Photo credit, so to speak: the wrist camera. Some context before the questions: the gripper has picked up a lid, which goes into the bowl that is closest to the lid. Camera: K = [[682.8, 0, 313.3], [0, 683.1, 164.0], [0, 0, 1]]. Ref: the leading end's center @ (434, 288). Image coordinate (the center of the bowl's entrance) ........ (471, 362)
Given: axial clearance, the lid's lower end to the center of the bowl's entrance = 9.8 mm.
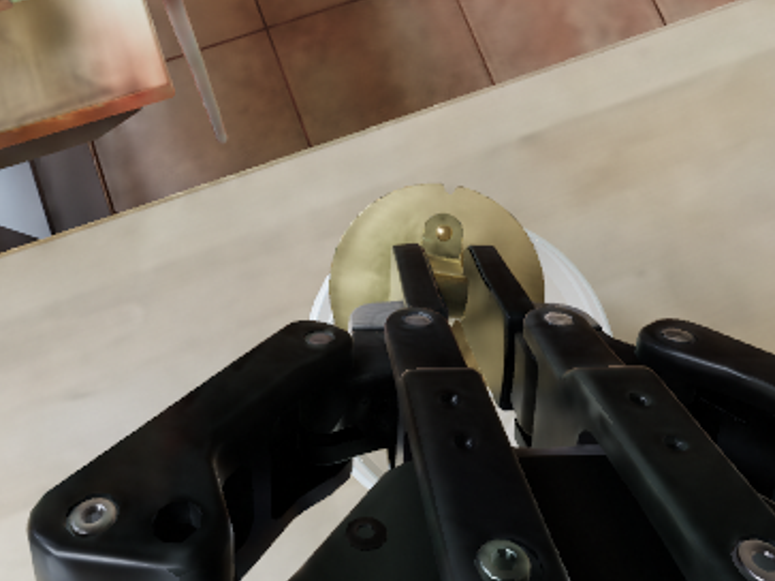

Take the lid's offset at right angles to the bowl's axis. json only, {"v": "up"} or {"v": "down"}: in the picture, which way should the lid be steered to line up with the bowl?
{"v": "down"}

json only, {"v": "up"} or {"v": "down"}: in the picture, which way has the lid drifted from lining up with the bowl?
{"v": "up"}

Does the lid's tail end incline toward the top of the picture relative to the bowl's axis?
No

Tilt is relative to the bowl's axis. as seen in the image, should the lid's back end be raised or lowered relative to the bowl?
it should be raised.

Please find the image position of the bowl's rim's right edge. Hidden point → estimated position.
(613, 361)

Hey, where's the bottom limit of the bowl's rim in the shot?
(478, 519)

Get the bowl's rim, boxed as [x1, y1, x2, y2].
[328, 220, 613, 518]

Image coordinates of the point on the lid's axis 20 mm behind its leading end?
(440, 295)

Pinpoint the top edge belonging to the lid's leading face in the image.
(431, 182)

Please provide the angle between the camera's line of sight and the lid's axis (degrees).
6

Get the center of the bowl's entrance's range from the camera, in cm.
21.1 cm

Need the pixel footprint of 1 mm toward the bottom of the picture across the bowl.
3.6

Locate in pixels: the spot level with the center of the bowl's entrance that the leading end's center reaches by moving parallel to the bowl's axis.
(427, 289)

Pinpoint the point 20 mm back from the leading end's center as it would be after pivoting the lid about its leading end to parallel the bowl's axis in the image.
(452, 285)

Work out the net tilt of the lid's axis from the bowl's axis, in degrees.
11
